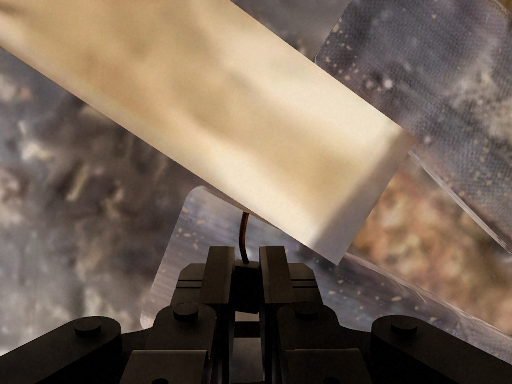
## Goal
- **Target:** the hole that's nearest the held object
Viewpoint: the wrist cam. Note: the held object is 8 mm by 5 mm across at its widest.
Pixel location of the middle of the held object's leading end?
(246, 308)
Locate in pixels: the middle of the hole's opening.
(242, 329)
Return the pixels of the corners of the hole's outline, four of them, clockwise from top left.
(224, 321), (262, 321), (262, 337), (222, 337)
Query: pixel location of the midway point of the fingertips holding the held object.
(247, 289)
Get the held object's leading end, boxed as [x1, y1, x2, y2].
[230, 303, 262, 315]
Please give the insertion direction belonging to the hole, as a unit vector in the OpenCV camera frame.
[0.01, 0.93, 0.36]
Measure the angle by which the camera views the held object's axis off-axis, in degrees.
62°
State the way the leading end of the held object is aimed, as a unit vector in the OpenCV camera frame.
[0.00, 0.96, 0.28]
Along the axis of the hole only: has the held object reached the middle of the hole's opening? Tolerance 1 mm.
no
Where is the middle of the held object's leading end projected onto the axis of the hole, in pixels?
(242, 309)
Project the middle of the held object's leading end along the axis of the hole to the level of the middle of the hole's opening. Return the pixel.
(246, 329)
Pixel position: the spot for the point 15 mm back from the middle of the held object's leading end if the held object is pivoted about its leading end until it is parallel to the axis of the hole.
(245, 262)
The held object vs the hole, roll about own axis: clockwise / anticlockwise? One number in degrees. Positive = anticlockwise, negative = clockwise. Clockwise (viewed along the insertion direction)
-17
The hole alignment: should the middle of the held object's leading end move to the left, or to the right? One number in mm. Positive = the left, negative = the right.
1
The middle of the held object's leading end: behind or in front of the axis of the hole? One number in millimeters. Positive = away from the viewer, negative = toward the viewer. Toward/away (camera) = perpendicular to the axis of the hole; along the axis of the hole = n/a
0
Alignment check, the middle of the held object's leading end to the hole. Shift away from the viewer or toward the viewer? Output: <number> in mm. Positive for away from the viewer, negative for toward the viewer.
0
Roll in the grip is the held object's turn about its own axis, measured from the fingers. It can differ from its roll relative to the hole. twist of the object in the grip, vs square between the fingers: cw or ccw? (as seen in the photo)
cw
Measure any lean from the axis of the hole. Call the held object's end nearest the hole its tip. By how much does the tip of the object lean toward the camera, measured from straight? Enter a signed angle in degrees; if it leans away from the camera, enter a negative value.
5°
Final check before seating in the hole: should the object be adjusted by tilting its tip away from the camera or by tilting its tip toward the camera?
It should be adjusted by tilting its tip 5° away from the camera.
